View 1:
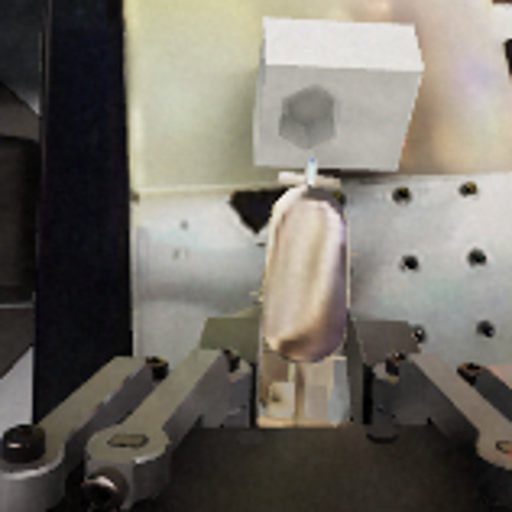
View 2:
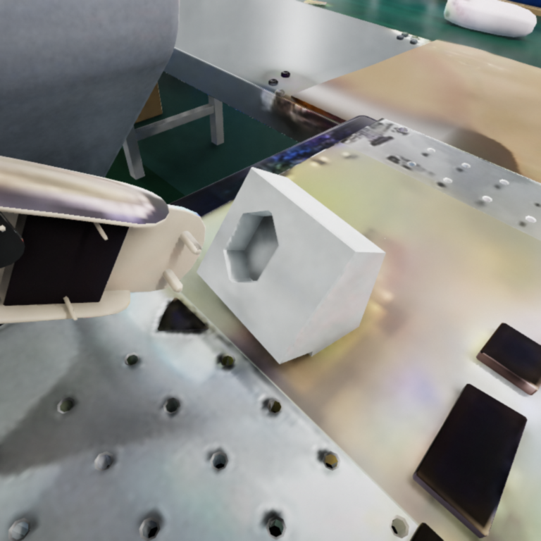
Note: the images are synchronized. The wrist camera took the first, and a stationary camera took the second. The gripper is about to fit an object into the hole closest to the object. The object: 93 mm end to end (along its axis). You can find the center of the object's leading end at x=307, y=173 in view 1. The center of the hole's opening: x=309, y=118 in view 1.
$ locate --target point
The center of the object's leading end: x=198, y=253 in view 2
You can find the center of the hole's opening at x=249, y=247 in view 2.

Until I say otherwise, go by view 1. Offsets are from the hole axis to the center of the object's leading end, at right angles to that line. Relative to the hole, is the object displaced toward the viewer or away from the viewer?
Away from the viewer
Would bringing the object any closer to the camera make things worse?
No
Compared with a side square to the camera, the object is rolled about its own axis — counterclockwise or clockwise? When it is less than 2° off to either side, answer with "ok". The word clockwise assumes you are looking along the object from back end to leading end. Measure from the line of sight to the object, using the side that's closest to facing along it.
Clockwise
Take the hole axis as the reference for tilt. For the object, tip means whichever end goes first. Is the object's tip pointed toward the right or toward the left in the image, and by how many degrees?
Toward the right, 6°
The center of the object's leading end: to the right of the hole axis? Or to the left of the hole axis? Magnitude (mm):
Left, 2 mm
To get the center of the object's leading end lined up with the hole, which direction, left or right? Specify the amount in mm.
Right, 2 mm
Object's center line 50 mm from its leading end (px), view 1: x=300, y=315
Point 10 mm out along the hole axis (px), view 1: x=311, y=140
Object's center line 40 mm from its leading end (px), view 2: x=56, y=244
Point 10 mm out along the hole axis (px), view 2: x=229, y=247
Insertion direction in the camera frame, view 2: [0.59, -0.02, 0.81]
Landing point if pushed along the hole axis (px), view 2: x=241, y=254
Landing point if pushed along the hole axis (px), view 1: x=303, y=127
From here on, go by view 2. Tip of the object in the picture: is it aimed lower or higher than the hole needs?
lower
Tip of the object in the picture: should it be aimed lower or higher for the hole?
higher
